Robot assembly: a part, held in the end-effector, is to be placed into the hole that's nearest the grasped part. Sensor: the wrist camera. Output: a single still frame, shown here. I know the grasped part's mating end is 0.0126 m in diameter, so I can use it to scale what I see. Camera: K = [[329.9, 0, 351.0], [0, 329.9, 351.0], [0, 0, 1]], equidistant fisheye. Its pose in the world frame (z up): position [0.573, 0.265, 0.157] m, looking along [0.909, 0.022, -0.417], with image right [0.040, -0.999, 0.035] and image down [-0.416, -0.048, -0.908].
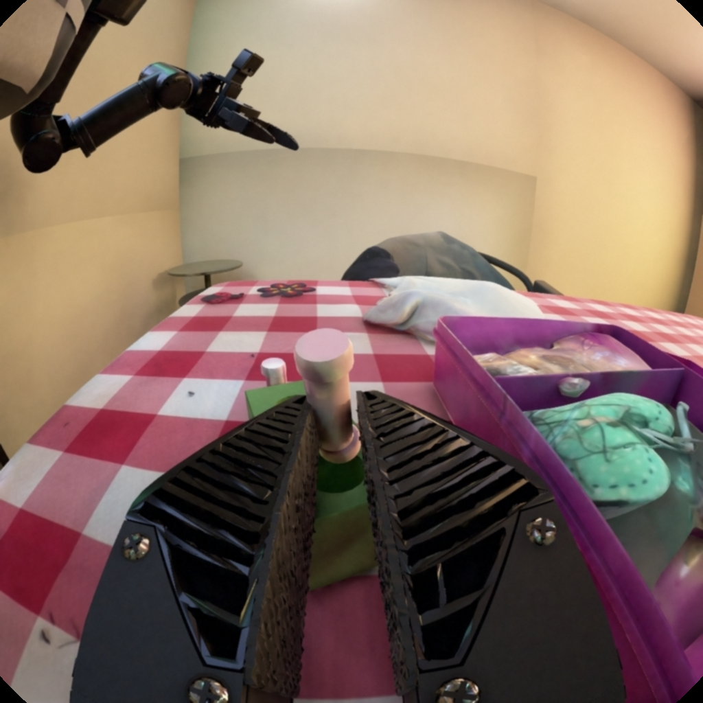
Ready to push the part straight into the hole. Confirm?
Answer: Not yet. Tilt the part's top 5.7 degrees to the right and 15.3 degrees away from the viewer, pivoting on its leading end. Move the part 7 mm toward the viewer. Then guide it straight in.
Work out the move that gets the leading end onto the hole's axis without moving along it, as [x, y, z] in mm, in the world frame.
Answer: [-7.3, 1.0, 0.0]
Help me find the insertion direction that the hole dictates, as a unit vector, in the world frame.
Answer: [0.00, 0.00, -1.00]
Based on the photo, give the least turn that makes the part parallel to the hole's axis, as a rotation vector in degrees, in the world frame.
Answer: [5, 16, 0]
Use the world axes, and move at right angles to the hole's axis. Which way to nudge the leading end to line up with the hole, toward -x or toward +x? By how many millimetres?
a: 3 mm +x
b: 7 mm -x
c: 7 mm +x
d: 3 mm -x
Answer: b
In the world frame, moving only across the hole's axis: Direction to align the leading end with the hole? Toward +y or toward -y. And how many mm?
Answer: +y, 1 mm
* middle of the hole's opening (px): [334, 469]
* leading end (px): [339, 447]
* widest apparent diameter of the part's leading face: 43 px
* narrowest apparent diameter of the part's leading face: 34 px
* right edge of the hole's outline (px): [366, 469]
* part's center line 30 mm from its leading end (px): [328, 375]
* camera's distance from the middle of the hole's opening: 9.5 cm
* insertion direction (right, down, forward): [-0.03, 0.91, 0.42]
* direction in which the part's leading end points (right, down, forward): [0.06, 0.76, 0.64]
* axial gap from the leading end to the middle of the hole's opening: 2 mm
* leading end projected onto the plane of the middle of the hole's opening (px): [339, 452]
